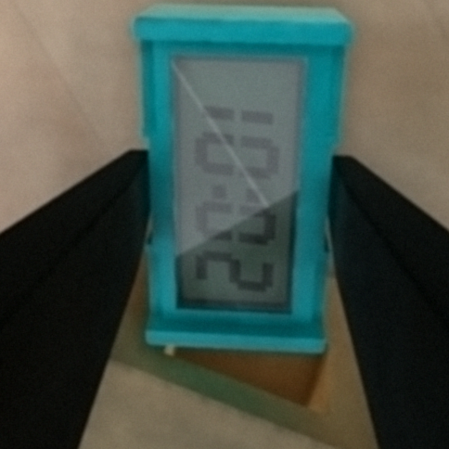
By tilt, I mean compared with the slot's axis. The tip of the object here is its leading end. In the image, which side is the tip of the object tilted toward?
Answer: Right
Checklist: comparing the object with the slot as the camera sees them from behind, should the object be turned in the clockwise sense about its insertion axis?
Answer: Yes
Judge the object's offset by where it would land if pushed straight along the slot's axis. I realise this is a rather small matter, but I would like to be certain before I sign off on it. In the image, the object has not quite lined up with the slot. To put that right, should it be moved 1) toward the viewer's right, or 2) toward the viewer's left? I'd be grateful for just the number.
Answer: 1
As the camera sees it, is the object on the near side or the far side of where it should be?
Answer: the near side
